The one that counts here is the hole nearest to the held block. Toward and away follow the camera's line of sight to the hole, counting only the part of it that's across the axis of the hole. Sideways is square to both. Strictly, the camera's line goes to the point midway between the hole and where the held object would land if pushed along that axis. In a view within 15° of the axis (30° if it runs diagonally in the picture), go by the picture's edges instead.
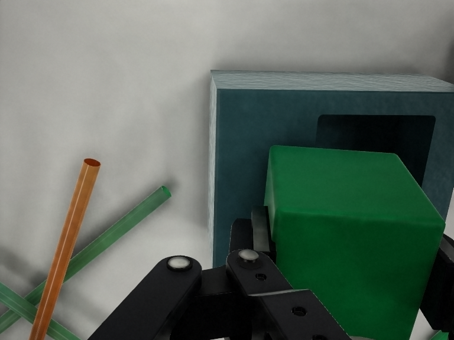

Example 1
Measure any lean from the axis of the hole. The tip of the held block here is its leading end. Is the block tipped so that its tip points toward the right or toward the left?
Its tip points toward the right.
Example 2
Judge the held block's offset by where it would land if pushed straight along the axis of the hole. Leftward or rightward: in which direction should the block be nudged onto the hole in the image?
Rightward
